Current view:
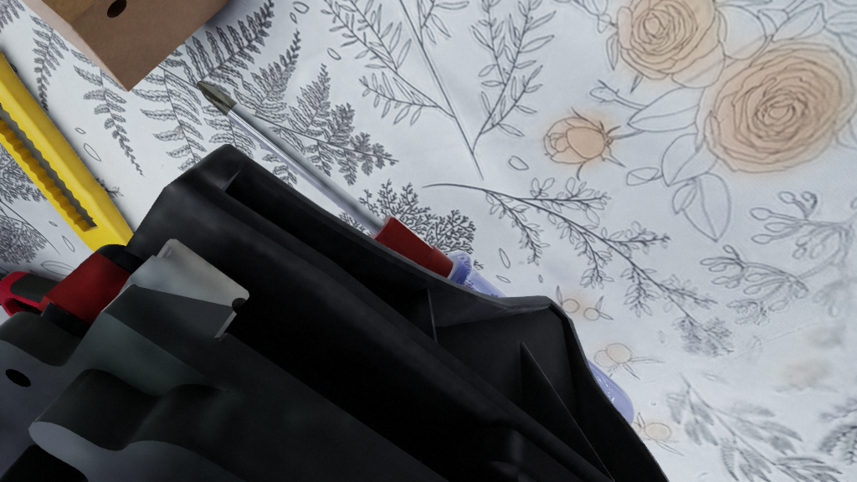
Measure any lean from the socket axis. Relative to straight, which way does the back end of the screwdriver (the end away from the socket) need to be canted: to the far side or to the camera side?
Camera side
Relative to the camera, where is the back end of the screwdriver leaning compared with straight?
Away from the camera
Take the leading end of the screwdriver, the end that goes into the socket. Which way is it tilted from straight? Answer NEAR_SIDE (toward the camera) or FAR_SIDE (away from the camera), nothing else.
NEAR_SIDE
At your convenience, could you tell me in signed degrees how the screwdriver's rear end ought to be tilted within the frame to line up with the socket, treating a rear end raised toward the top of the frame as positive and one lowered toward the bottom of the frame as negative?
-3°
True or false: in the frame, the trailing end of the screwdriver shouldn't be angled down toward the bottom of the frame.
False
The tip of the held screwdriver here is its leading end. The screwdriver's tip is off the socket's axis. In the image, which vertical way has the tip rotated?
Down
